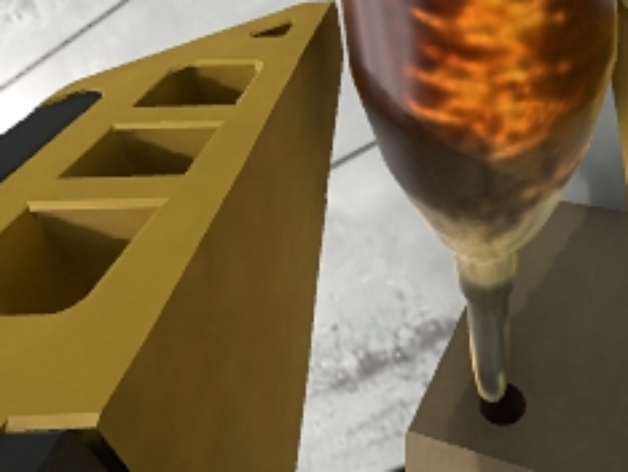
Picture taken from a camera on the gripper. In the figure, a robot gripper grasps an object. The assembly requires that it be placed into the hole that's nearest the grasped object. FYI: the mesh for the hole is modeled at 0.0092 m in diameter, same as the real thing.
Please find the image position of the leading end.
(492,386)
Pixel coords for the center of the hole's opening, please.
(502,403)
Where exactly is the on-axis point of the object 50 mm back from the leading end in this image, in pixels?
(479,184)
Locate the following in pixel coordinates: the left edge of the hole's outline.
(479,403)
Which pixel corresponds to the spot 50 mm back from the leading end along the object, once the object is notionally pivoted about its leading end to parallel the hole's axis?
(488,124)
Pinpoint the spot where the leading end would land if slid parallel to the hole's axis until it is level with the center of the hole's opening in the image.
(492,404)
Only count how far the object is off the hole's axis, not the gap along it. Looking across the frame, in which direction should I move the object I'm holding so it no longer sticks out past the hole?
To the right.
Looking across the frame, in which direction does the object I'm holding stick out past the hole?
To the left.
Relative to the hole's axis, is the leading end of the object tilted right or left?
right
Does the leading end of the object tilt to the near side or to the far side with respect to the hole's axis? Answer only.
far side
